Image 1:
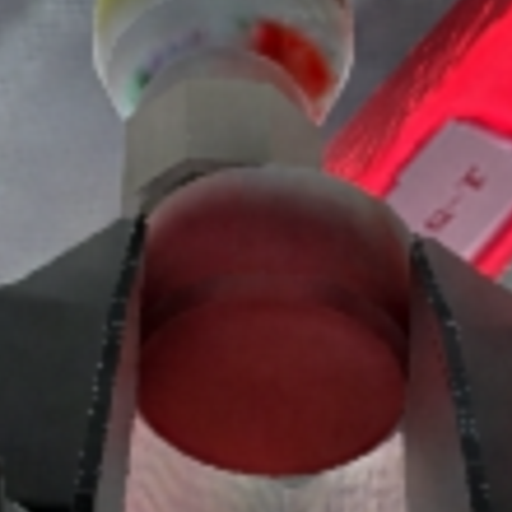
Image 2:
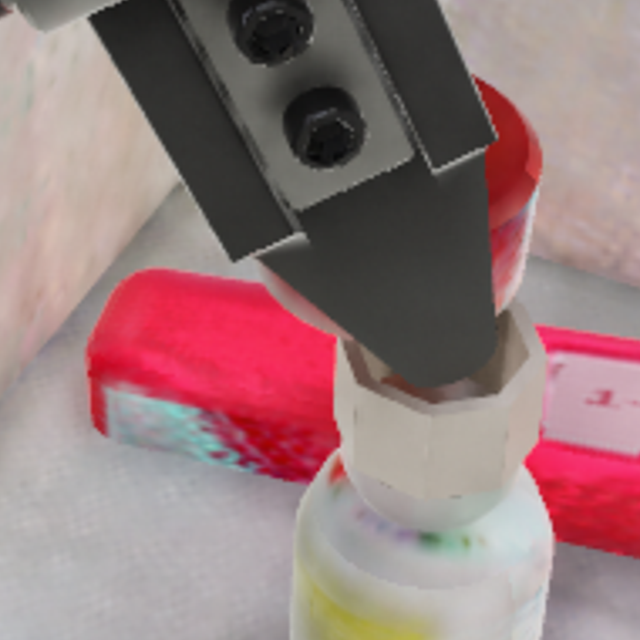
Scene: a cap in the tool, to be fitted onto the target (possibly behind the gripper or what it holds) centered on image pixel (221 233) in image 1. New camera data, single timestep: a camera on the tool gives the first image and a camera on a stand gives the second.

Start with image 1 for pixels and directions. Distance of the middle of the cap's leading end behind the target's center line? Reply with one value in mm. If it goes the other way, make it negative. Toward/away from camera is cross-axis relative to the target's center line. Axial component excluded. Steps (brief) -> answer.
Image 1: leading end at (279, 265), target at (221, 233)
Image 2: leading end at (387, 252), target at (440, 344)
Let g be the gap along the axis, d the offset away from image 1's camera, and s the offset to the right in image 1
s ≈ 4.7 mm
In image 1 it looks 2.5 mm out along the axis: 0.7 g + 0.71 d - 0.01 s = 2.5
In image 2 it looks -5.1 mm across the axis (right is positive): 0.91 d - 0.41 s = -5.1
Solving: g = 7.2 mm, d = -3.5 mm
Final answer: -3.5
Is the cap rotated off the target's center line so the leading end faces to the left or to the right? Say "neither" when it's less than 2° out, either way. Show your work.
Leading end at (279, 265)
10 mm back along its center line: (271, 360)
If it were straight, that would be at (281, 360)
The difference has a component of 10.2 px to the left
At about 13.26 px/mm, that's 10.2 / 13.26 = 0.8 mm
Its rear end leans asin(0.8 / 10) = 5° that way, so its leading end points to the right
Final answer: right
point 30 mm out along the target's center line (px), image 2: (465, 56)
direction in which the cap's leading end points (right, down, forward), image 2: [0.00, 0.74, 0.68]
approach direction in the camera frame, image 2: [0.02, 0.78, 0.62]
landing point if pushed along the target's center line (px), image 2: (383, 316)
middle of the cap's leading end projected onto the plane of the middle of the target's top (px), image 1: (278, 202)
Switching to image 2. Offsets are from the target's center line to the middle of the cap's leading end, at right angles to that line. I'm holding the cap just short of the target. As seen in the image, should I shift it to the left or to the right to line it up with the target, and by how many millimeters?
To the right, 5.1 mm
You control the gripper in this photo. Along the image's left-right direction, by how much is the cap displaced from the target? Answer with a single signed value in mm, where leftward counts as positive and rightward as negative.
+5.1 mm
